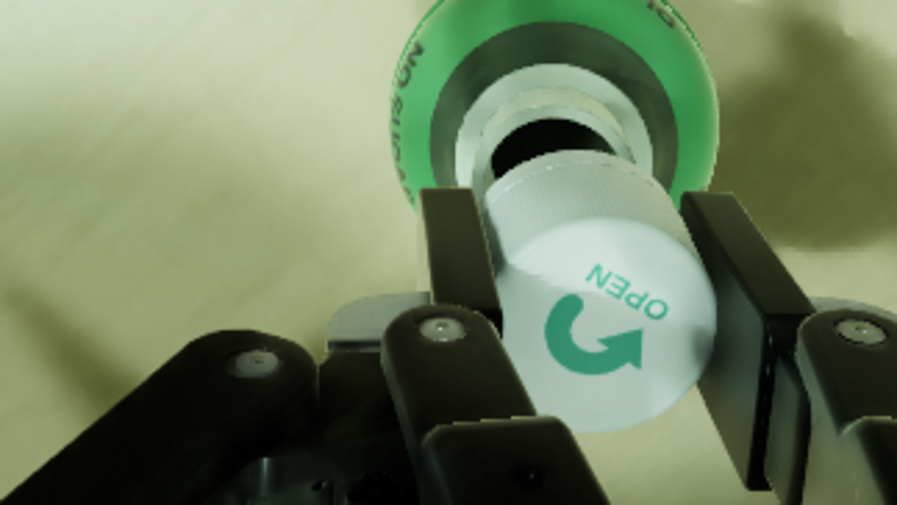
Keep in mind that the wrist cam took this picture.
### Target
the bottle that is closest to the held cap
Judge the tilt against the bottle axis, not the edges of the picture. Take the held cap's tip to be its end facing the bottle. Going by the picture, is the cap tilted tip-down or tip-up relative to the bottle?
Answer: tip-up
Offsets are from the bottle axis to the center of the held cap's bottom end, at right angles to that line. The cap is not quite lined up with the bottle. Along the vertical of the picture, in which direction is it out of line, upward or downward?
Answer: Downward
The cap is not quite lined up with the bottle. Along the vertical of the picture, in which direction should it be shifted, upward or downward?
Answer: Upward
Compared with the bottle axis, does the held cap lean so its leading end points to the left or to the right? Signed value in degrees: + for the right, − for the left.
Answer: -8
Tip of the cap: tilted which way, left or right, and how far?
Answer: 8° to the left
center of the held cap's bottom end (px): [572, 253]
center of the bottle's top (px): [554, 187]
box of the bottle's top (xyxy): [471, 104, 640, 271]
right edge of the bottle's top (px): [640, 189]
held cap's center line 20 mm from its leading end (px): [599, 327]
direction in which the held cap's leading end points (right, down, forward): [-0.04, -0.26, 0.96]
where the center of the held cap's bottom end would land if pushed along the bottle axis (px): [569, 227]
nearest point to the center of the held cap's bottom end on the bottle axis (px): [556, 210]
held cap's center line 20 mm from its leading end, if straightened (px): [577, 297]
